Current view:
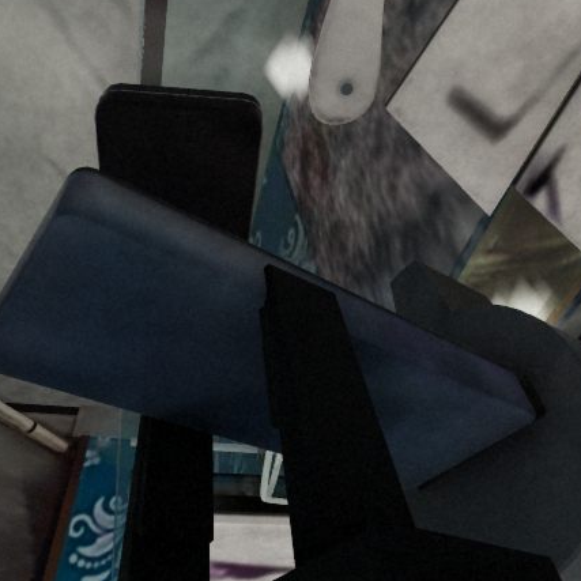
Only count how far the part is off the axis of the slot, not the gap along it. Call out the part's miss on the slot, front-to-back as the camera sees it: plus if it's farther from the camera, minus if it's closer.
-1.6 mm

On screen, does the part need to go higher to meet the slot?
Yes

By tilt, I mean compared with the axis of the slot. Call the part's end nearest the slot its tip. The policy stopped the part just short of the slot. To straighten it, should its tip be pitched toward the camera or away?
Its tip should be pitched toward the camera.

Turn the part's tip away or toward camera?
toward

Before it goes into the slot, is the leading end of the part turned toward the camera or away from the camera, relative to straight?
away
